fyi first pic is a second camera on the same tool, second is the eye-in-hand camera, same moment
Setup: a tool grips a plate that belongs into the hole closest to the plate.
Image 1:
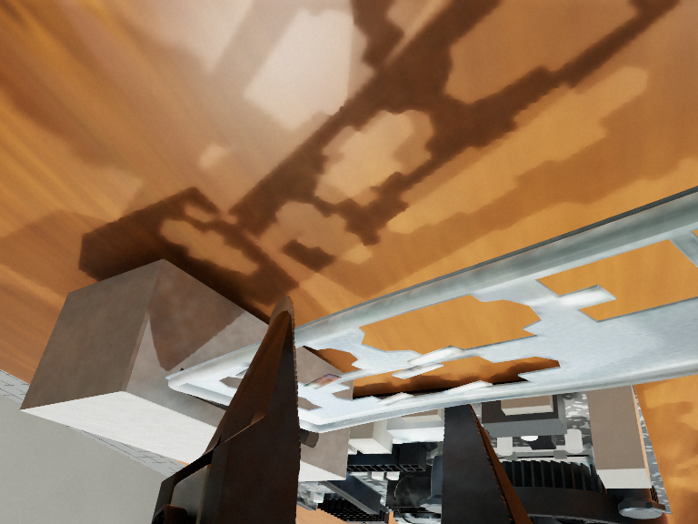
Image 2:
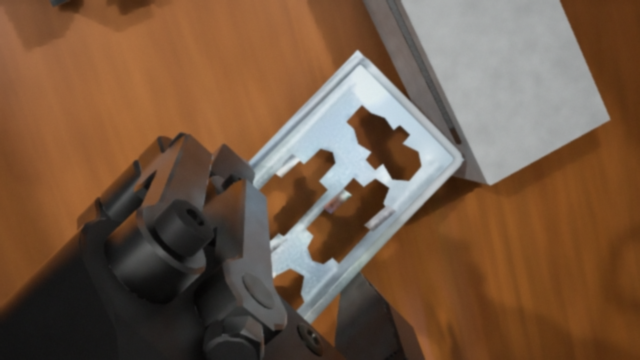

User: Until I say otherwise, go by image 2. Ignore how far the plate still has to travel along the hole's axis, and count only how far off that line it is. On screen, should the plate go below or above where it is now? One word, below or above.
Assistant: above
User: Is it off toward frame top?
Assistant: No
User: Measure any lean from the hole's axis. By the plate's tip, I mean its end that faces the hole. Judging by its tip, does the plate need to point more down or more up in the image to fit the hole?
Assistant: down
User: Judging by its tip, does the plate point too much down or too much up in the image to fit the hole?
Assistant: up
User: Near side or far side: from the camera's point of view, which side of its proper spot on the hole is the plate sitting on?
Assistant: Near side
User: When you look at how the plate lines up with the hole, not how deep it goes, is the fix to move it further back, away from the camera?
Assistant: Yes
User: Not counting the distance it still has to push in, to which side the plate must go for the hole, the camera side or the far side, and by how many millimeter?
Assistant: To the far side, 2.2 mm.
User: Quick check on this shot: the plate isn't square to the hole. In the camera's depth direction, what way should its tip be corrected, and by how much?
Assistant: Toward the camera, 3°
